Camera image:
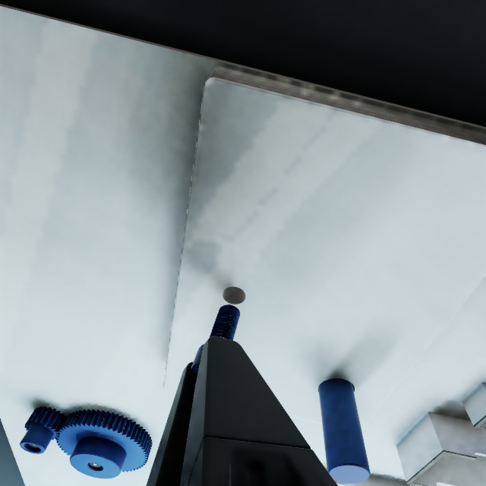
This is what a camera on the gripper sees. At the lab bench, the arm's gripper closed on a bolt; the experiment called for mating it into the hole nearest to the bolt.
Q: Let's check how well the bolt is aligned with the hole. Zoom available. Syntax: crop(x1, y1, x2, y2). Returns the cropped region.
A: crop(200, 270, 300, 370)
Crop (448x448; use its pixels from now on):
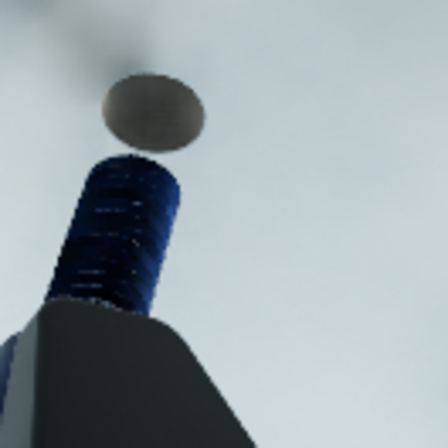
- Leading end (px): x=134, y=187
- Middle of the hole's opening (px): x=153, y=114
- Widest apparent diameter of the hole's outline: 102 px
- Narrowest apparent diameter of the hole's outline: 76 px
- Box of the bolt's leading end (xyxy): [87, 151, 181, 223]
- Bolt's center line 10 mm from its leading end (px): x=106, y=276
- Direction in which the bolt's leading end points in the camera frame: [0.19, -0.52, 0.83]
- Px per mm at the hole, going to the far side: 8.5
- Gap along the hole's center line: 7 mm
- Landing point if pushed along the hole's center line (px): x=143, y=132
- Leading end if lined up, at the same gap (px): x=144, y=169

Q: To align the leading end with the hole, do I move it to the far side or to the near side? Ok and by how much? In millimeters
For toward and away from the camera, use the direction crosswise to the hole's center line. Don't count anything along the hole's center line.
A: 2 mm to the near side

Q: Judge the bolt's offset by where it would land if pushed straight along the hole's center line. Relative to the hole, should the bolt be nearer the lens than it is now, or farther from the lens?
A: Nearer

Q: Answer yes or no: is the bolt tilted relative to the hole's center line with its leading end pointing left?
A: No

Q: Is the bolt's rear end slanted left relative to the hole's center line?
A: Yes
